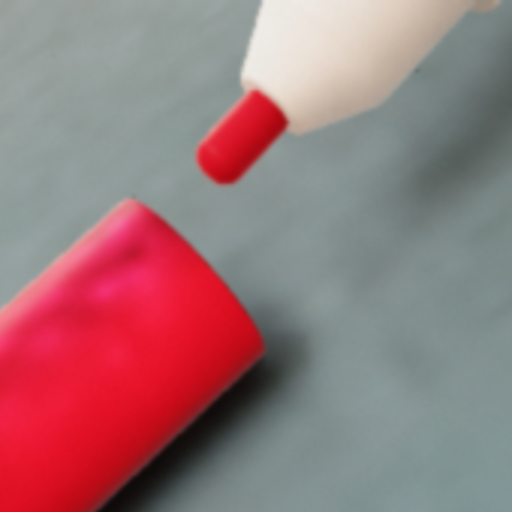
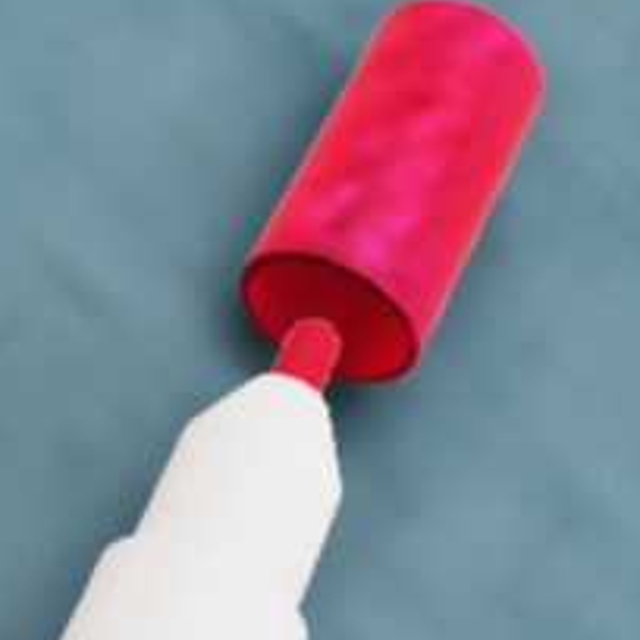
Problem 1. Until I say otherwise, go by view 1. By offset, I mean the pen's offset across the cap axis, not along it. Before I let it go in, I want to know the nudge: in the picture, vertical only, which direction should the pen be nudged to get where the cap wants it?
Down
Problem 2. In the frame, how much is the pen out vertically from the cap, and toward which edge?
5.0 mm, toward the top edge
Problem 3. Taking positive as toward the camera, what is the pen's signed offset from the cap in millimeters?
+4.1 mm
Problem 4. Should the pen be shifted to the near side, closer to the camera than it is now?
No
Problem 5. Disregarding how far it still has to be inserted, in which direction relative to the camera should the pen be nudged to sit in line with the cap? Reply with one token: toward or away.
away
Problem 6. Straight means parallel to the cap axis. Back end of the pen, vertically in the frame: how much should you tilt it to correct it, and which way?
5°, down
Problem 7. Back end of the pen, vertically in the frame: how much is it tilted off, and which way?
5°, up
